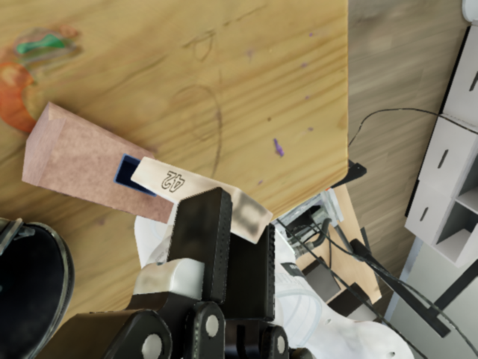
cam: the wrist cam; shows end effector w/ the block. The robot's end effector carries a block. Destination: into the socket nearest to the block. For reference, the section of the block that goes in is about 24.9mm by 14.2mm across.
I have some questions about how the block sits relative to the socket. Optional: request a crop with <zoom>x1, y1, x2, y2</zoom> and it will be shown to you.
<zoom>50, 30, 320, 300</zoom>
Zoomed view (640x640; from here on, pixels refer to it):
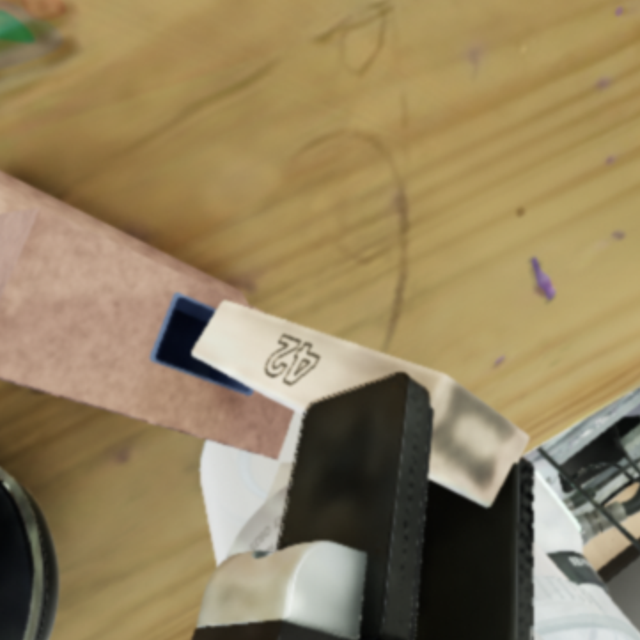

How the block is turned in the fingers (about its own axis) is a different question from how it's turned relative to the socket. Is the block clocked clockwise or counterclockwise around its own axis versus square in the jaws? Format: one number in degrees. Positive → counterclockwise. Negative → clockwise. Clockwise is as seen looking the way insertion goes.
+1

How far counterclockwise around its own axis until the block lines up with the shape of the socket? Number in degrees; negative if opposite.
+8

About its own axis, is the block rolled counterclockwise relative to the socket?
no

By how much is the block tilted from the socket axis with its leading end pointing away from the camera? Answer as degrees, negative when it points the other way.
+3

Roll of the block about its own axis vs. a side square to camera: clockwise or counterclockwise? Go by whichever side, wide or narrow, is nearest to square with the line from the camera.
clockwise
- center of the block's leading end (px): (249, 351)
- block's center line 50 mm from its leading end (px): (377, 406)
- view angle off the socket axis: 29°
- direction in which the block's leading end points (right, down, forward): [-0.67, -0.20, 0.72]
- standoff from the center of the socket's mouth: 15.2 mm
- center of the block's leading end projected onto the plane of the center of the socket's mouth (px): (215, 346)
